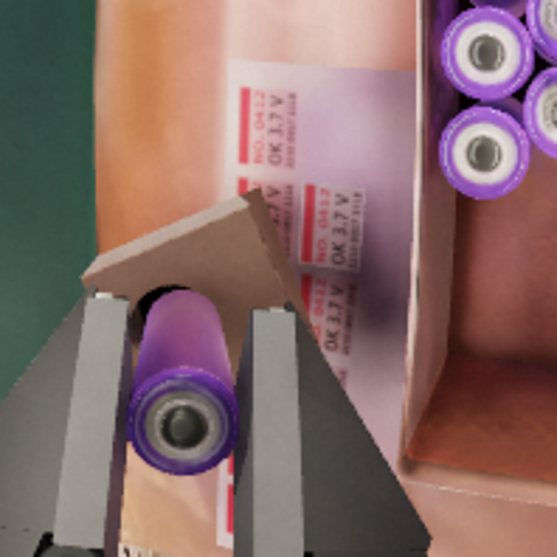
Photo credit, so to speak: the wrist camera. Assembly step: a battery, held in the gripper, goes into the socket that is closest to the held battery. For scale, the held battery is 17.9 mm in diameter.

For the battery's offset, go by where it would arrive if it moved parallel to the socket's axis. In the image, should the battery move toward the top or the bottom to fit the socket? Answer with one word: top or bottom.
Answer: bottom
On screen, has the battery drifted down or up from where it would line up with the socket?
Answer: Up
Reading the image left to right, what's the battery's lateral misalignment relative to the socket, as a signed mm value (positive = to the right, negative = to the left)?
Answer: +2.7 mm
